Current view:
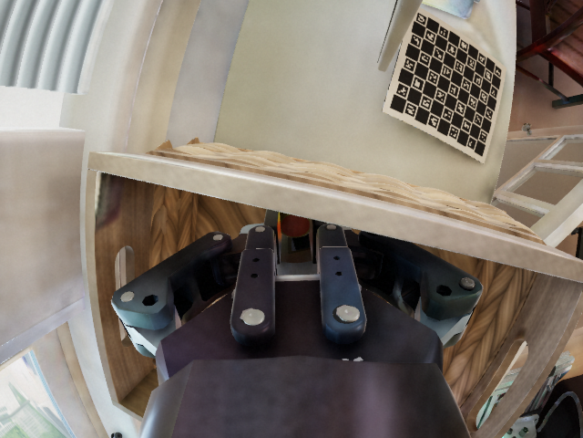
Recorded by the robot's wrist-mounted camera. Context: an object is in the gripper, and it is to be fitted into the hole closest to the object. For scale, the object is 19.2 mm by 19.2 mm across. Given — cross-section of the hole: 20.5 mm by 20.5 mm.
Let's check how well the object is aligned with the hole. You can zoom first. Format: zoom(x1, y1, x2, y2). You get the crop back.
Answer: zoom(260, 190, 360, 290)
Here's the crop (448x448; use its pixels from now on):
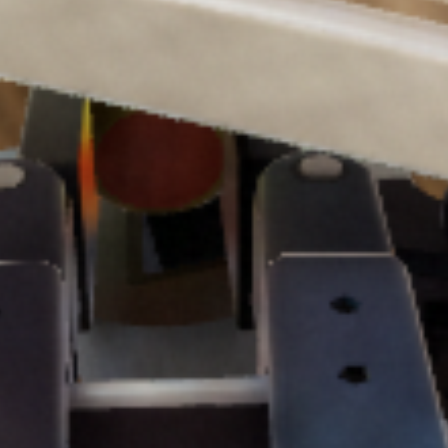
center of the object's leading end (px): x=158, y=170
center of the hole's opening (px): x=214, y=219
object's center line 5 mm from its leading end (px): x=157, y=141
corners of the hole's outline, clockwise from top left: x=141, y=200, x=278, y=167, x=294, y=239, x=143, y=275
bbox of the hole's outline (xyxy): [141, 167, 294, 275]
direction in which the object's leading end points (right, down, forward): [0.03, 0.79, 0.62]
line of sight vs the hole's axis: 60.1°
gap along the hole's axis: 8.5 mm
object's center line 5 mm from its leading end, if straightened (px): x=149, y=138
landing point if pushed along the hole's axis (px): x=173, y=221
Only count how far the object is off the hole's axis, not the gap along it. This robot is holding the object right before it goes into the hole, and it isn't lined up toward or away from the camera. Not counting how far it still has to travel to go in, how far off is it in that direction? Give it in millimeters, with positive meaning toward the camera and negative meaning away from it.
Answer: -2.3 mm
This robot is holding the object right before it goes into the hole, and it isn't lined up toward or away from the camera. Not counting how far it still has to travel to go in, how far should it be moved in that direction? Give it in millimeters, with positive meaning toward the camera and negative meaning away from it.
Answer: +2.3 mm
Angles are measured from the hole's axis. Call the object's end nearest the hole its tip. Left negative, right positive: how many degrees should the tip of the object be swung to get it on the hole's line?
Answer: 11.3°
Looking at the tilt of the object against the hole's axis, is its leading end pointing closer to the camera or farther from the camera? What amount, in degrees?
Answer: farther, 13.5°
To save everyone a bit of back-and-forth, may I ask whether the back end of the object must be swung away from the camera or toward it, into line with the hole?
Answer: Away
